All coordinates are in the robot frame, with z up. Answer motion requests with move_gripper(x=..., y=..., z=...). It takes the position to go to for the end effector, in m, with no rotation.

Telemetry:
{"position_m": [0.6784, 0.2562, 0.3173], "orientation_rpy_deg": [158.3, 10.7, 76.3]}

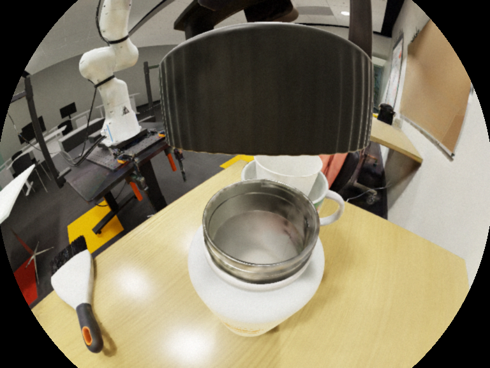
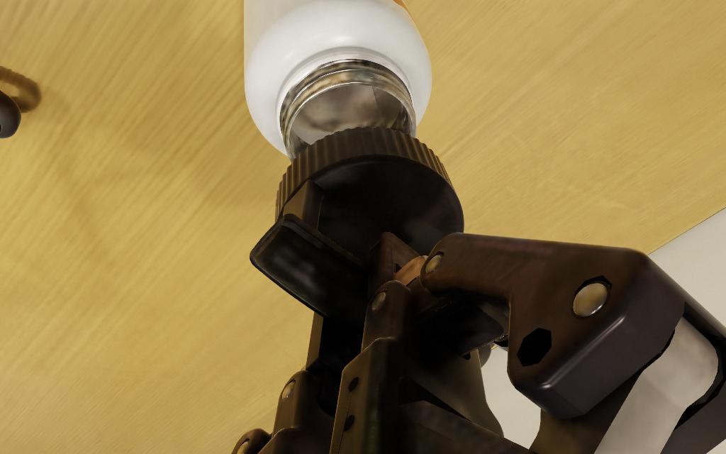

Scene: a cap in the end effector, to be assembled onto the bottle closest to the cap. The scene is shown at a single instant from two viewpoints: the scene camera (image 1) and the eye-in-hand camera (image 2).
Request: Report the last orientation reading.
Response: [158.3, 10.7, 76.3]

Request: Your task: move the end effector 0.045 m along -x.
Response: move_gripper(x=0.6334, y=0.2562, z=0.3173)
